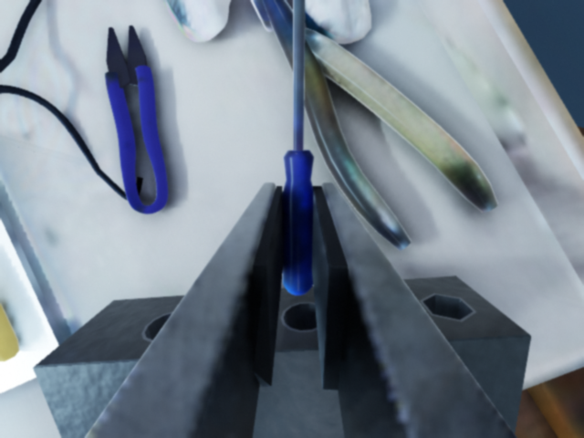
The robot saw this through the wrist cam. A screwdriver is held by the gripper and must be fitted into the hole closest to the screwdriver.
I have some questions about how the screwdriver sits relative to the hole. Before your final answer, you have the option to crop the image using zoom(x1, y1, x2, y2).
zoom(170, 200, 390, 420)
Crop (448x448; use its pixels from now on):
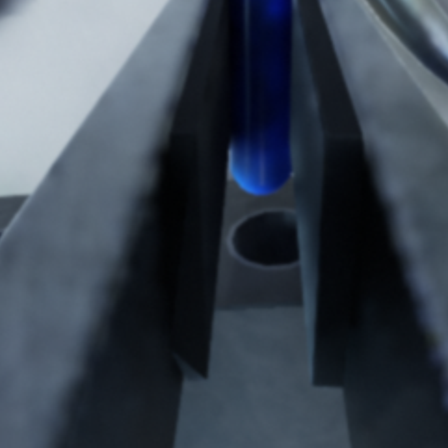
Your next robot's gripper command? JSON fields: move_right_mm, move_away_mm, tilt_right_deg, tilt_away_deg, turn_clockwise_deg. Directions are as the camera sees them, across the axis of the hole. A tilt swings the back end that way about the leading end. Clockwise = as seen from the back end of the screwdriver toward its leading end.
{"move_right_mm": 1.8, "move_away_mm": 0.5, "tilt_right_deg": -5, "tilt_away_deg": 5, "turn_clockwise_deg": 0}
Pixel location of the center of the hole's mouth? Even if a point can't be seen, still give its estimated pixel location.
(276, 236)
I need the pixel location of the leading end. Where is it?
(261, 181)
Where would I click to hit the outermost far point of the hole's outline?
(273, 211)
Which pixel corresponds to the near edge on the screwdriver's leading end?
(262, 198)
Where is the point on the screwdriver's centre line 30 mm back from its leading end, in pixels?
(262, 25)
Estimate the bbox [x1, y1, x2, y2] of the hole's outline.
[231, 211, 320, 265]
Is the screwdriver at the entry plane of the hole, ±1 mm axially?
no
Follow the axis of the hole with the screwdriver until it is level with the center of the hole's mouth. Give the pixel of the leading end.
(266, 238)
